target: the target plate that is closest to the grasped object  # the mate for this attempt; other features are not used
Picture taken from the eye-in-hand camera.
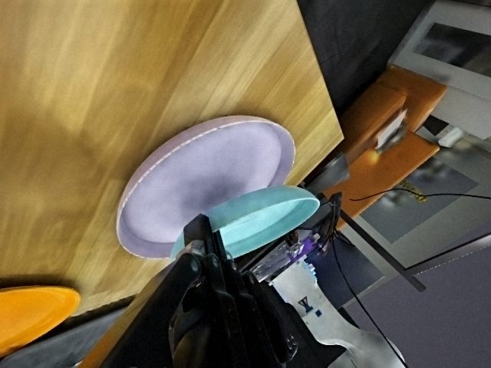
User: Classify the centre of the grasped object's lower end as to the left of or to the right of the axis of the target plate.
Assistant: right
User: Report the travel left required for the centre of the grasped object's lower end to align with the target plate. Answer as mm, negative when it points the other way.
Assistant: +5.6
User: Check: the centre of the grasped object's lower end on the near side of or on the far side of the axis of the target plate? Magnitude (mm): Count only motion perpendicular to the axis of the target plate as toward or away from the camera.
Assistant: Hard to tell from this view: somewhere between 1.0 mm to the near side and 12.0 mm to the far side. I'd look again from closer, or from another side.
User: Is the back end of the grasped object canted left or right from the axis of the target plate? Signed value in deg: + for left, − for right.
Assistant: +12
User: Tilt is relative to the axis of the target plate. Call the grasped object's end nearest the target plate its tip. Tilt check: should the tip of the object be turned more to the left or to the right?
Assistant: left
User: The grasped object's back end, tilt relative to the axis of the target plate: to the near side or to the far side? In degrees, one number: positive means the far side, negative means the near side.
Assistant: +2
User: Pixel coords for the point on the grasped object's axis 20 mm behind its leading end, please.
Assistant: x=249, y=236
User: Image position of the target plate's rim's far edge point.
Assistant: x=241, y=226
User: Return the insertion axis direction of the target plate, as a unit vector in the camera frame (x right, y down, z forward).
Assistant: [-0.55, -0.69, 0.48]
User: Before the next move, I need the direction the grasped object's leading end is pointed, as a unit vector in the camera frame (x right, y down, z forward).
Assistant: [-0.38, -0.80, 0.46]
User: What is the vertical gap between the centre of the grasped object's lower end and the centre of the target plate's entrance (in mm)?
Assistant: 36.0 mm
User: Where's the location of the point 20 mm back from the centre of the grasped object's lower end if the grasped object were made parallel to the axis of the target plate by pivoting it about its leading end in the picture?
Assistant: x=252, y=235
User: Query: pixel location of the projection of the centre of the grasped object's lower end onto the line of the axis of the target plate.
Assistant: x=239, y=224
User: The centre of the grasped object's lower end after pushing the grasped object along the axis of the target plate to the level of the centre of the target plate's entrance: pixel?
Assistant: x=229, y=201
